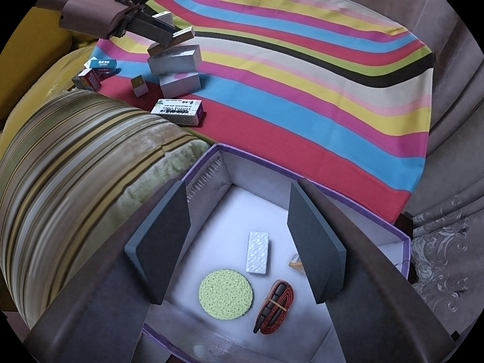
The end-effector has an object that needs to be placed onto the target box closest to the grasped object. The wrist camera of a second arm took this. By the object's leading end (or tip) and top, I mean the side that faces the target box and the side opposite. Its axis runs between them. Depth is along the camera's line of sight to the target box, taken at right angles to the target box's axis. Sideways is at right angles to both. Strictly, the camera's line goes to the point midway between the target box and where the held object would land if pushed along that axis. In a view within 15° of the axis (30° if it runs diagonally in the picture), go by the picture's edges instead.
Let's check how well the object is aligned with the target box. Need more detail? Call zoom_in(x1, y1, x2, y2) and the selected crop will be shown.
zoom_in(140, 0, 240, 100)
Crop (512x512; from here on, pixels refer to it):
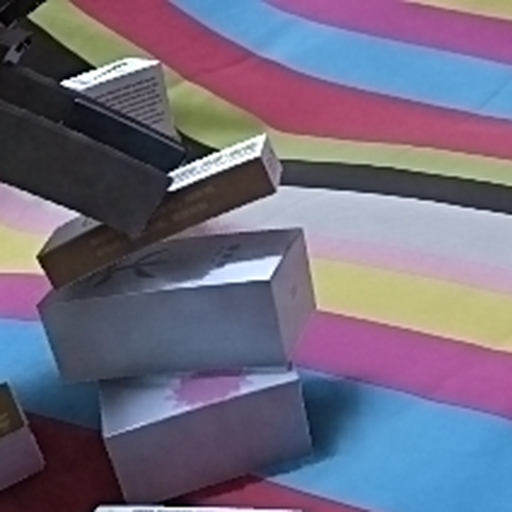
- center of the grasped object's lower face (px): [168, 226]
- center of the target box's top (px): [168, 261]
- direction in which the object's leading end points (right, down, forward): [0.23, 0.43, 0.87]
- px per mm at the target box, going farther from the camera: 1.0
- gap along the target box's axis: 11.5 mm
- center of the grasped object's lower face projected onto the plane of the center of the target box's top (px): [175, 255]
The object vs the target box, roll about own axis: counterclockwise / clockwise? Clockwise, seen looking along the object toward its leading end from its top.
counterclockwise
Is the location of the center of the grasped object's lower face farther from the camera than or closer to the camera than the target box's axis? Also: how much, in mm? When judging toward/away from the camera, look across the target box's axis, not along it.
Unclear from this view: probably between 3.0 mm closer and 7.0 mm farther. A closer look or another angle would help.
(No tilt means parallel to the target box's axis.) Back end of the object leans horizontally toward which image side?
Left
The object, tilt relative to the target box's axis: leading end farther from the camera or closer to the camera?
closer
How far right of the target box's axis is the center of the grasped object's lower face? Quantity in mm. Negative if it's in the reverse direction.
2.8
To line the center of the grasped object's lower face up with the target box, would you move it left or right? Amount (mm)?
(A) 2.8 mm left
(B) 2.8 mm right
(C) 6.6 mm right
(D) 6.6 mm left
A
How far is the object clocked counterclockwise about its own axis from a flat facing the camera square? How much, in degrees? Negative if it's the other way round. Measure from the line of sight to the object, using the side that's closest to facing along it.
-15.0
